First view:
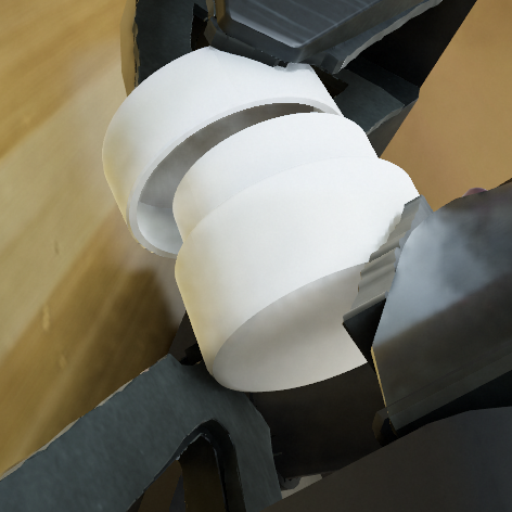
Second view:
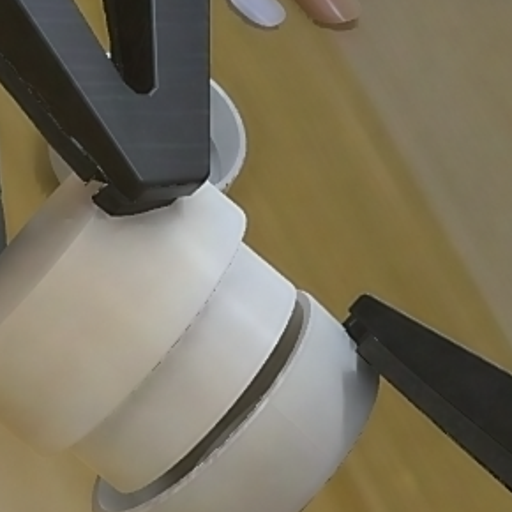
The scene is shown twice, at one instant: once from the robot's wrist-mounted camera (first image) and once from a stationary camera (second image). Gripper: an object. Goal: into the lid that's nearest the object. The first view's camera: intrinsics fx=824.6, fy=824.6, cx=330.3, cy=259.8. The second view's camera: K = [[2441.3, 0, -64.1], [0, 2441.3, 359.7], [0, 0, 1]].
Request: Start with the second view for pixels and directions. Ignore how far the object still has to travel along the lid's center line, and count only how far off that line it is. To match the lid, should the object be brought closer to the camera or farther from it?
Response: Farther
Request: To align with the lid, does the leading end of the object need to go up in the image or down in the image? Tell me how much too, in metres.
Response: 0.0017 m down
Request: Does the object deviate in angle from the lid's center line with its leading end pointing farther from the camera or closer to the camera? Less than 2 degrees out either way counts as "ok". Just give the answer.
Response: Closer
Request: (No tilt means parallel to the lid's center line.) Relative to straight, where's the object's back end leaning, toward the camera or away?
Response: It's leaning away from the camera.
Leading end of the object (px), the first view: x=273, y=184
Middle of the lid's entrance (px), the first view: x=244, y=185
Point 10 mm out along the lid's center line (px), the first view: x=274, y=240
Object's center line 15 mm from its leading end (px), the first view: x=313, y=273
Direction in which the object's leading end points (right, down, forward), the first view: [-0.37, -0.82, 0.43]
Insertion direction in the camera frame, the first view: [-0.45, -0.78, 0.44]
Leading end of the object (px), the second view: x=204, y=387
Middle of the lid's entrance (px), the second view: x=198, y=403
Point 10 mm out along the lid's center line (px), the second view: x=134, y=342
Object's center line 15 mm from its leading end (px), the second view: x=98, y=299
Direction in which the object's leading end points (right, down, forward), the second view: [0.77, 0.63, 0.14]
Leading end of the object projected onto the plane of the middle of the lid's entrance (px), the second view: x=216, y=398
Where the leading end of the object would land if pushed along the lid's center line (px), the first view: x=268, y=174
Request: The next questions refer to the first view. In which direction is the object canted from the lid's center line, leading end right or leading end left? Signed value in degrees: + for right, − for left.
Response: 5.1
